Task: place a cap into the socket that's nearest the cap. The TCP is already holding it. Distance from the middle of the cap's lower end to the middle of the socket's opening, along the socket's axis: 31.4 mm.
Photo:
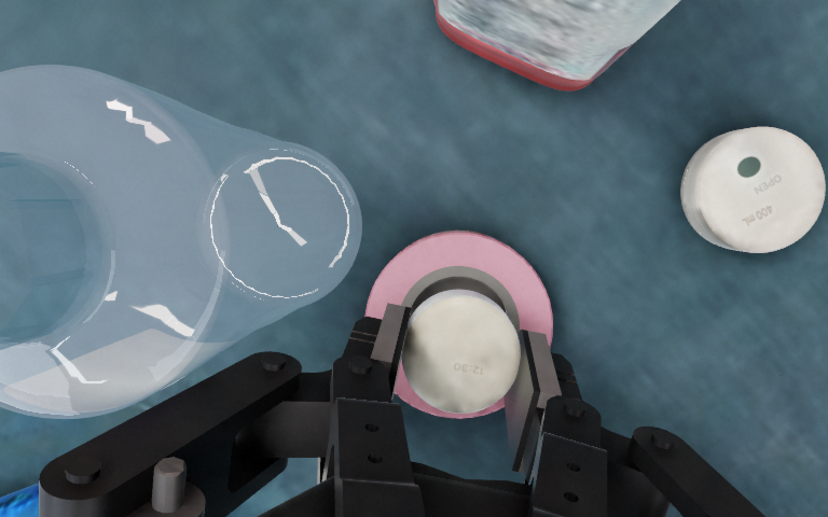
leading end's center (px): [458, 343]
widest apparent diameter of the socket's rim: 101 px
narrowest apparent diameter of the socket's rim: 99 px
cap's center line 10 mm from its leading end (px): [460, 350]
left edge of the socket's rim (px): [407, 326]
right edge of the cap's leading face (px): [513, 344]
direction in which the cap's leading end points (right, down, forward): [0.01, -0.05, 1.00]
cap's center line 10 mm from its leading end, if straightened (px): [458, 351]
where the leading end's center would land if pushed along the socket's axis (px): [457, 325]

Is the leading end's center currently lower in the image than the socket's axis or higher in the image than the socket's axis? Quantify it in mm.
0.5 mm higher

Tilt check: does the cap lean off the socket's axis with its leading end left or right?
left

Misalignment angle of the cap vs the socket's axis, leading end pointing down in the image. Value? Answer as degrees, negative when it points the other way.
2

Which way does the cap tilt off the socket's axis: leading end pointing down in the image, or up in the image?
down
